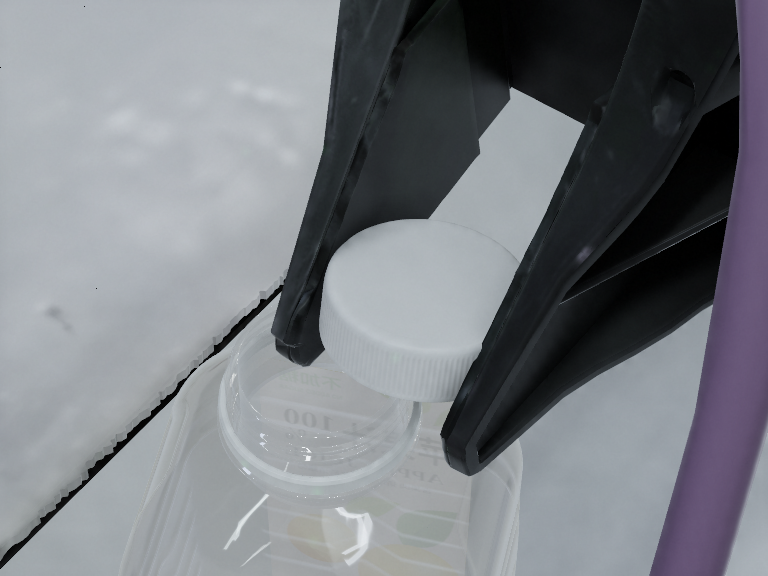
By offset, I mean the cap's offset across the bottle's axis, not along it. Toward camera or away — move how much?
7.3 mm away from the camera.

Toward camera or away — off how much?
7.3 mm toward the camera.

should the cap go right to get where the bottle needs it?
no

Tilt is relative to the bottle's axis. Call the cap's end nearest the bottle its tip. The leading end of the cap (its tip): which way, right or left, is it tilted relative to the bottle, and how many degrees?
Left, 5.0°

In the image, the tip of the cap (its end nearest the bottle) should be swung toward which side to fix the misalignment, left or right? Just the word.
right

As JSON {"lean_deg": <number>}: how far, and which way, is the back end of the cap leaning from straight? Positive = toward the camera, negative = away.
{"lean_deg": -12.9}
